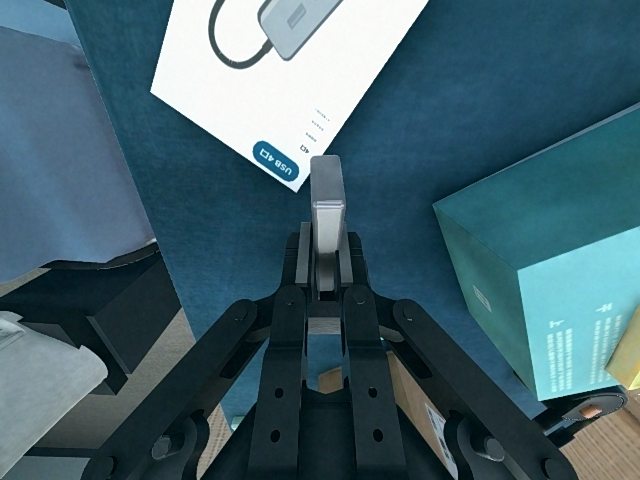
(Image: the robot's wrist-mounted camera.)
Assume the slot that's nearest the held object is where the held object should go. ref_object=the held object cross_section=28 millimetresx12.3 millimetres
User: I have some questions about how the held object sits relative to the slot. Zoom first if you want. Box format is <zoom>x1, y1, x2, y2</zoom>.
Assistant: <zoom>210, 150, 430, 370</zoom>
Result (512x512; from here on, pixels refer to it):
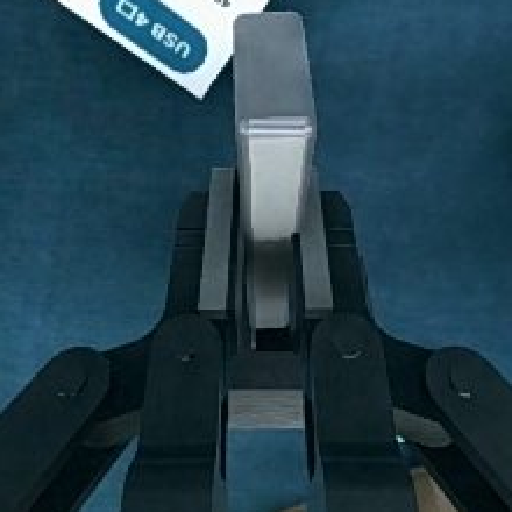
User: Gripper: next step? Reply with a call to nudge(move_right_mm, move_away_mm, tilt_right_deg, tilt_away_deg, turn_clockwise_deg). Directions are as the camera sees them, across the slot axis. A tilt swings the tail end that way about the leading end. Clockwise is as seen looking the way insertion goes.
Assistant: nudge(1.9, -6.3, -1, 11, 2)
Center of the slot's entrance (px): (272, 310)
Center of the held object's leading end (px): (266, 288)
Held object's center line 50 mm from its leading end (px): (268, 206)
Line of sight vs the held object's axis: 22 degrees
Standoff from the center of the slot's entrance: 3.3 mm
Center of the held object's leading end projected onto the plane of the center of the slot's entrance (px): (267, 293)
